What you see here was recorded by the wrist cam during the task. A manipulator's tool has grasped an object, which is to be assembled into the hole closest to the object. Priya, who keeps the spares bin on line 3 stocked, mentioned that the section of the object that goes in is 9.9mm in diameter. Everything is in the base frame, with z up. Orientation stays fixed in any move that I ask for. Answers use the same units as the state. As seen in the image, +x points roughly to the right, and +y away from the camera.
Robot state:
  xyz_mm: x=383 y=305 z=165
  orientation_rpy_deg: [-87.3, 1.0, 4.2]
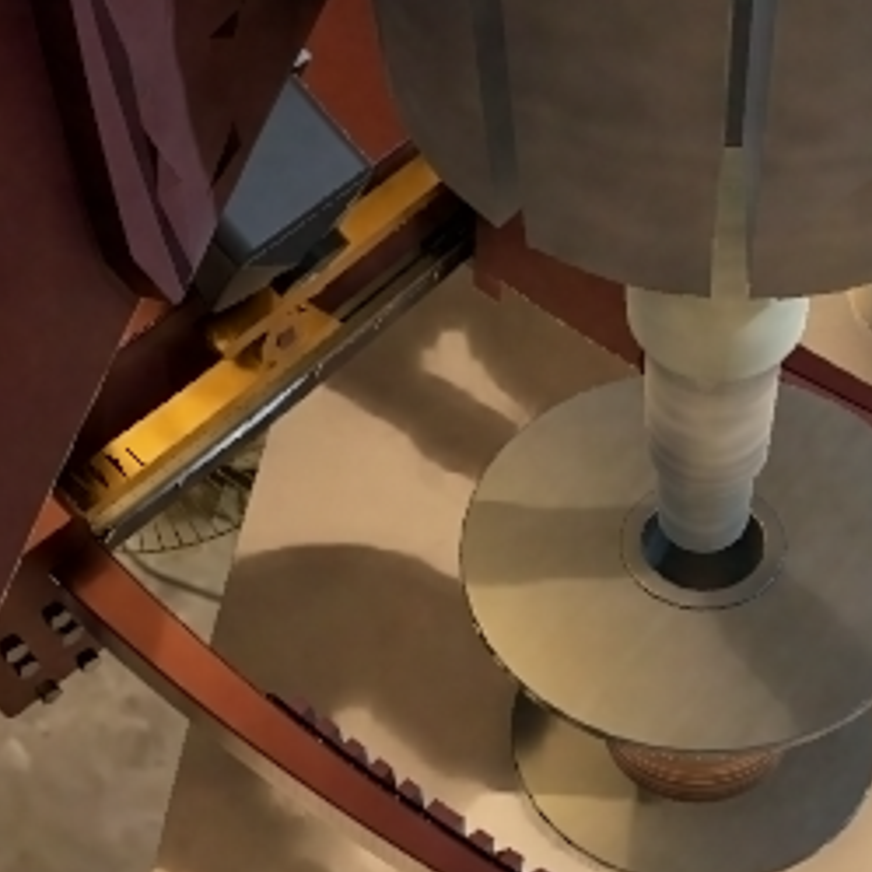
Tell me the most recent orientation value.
[-87.3, 1.0, 4.2]
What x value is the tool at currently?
383 mm
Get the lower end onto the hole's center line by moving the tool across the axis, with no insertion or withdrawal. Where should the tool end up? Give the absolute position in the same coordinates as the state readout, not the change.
x=383 y=305 z=165
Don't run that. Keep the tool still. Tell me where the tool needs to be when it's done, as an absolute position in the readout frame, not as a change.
x=383 y=305 z=165
